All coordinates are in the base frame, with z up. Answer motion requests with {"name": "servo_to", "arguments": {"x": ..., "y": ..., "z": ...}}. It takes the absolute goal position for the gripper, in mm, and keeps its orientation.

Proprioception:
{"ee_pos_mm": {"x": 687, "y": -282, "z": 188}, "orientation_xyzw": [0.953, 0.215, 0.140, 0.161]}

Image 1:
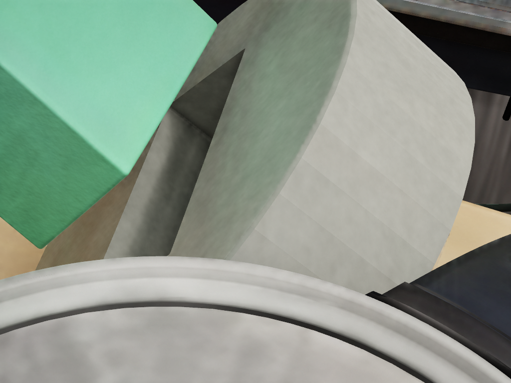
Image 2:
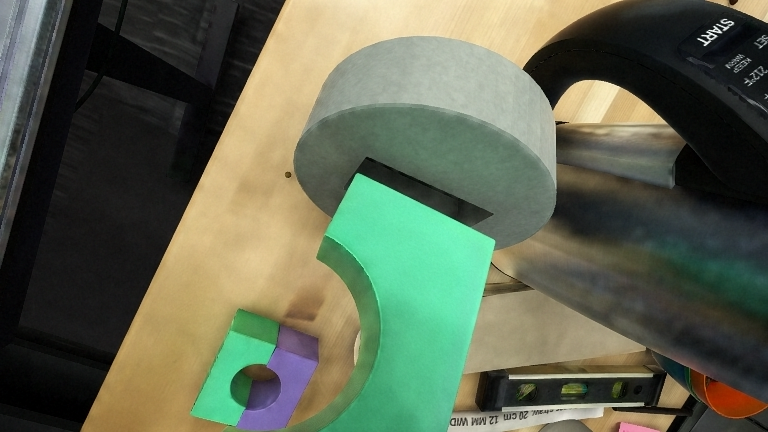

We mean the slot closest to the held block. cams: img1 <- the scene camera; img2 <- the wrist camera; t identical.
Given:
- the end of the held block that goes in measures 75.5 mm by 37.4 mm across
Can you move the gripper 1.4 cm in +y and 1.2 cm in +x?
{"name": "servo_to", "arguments": {"x": 699, "y": -268, "z": 188}}
